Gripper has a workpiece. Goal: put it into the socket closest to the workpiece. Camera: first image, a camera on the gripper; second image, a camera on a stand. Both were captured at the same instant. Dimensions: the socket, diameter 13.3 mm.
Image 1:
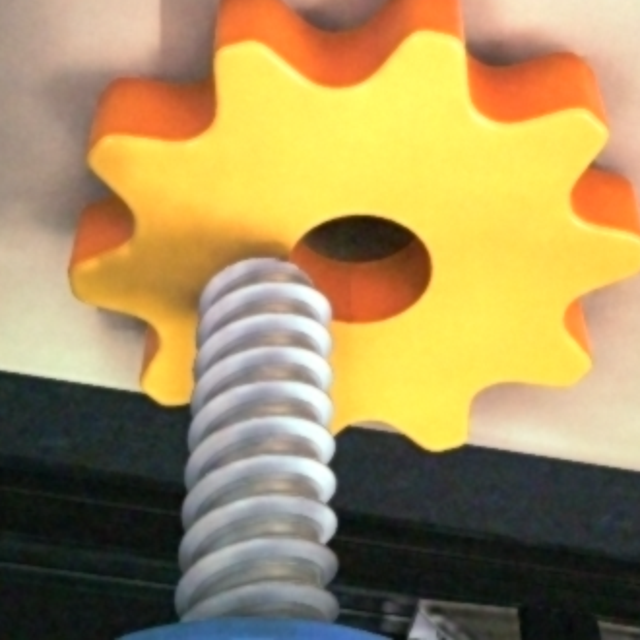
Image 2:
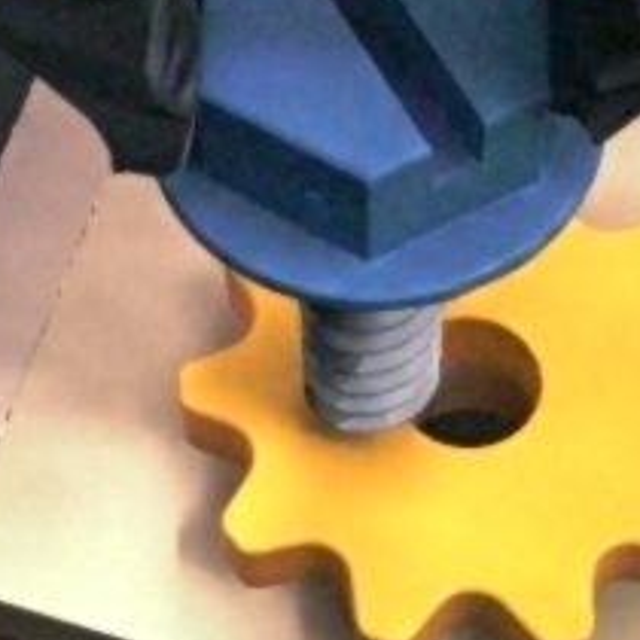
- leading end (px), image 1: (258, 300)
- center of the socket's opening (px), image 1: (359, 271)
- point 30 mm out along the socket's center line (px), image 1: (366, 529)
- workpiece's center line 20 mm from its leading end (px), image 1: (253, 465)
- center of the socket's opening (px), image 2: (467, 381)
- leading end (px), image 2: (364, 386)
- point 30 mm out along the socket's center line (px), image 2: (476, 218)
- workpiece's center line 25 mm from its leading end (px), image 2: (364, 253)
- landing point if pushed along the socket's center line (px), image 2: (364, 394)
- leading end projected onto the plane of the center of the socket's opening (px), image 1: (259, 287)
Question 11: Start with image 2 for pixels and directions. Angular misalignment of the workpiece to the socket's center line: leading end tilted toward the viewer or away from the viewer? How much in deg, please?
0.1° away
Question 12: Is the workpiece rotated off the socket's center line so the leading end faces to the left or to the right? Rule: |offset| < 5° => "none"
none
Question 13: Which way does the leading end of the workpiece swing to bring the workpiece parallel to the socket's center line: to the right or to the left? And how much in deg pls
0.8° right
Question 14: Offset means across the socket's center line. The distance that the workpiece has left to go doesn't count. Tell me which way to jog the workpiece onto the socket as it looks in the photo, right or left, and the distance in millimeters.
Right, 9.4 millimeters
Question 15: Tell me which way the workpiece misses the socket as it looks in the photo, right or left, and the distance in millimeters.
Left, 9.4 millimeters
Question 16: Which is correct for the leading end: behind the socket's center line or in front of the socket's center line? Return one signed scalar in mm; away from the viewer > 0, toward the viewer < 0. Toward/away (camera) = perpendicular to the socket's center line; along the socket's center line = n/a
-1.6
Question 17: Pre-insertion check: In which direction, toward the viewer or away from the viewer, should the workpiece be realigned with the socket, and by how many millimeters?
Away from the viewer, 1.6 mm
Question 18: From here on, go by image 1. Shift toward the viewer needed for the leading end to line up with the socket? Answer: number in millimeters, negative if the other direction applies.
2.1
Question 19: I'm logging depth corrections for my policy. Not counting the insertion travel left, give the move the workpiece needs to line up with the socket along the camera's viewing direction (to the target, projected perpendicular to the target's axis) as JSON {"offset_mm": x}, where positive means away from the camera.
{"offset_mm": -2.1}
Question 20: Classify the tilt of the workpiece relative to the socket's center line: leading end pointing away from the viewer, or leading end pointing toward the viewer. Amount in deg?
0.0°
